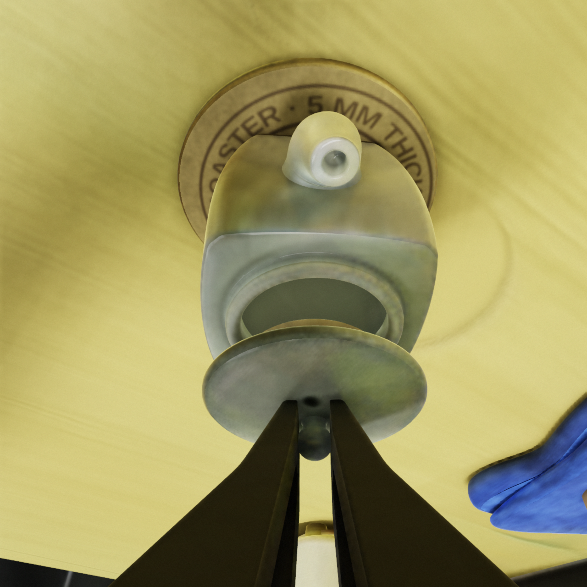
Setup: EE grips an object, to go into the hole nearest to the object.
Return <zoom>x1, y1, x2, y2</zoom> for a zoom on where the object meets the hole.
<zoom>170, 210, 450, 490</zoom>
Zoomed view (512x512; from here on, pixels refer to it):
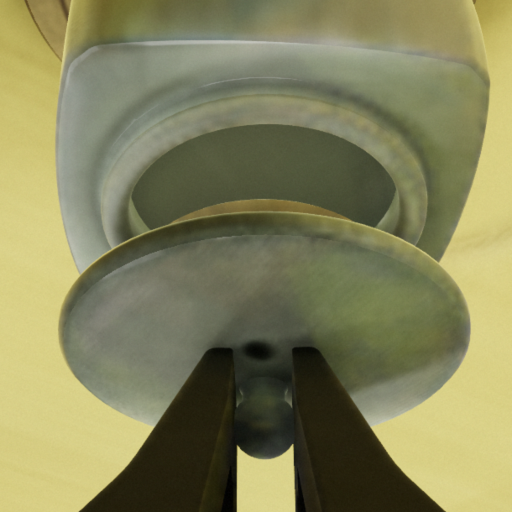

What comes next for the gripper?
Shift the object 3.2 mm toward the camera. Then push it straight in.

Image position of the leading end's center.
(261, 277)

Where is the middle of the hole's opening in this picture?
(264, 227)

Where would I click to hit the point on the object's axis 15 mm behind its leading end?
(263, 370)

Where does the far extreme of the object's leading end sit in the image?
(263, 343)

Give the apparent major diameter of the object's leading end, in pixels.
253

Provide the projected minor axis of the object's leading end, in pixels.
147

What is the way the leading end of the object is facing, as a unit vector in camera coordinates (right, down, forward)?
[0.01, -0.73, 0.68]

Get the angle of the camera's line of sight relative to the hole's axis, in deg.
50

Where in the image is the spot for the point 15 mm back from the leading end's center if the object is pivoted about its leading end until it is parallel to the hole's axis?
(263, 368)

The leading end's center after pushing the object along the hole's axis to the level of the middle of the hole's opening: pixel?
(260, 241)
